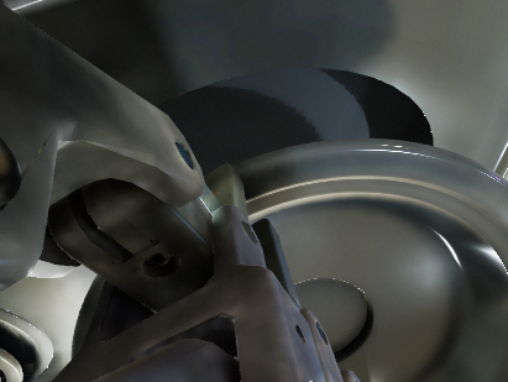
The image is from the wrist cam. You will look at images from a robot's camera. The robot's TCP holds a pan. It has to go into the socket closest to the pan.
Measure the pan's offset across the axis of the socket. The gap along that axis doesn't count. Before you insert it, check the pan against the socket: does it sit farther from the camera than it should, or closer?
Farther
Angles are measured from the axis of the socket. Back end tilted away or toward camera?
toward
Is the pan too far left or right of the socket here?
right
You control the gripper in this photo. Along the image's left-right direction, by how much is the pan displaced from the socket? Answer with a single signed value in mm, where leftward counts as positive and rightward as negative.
-8.5 mm
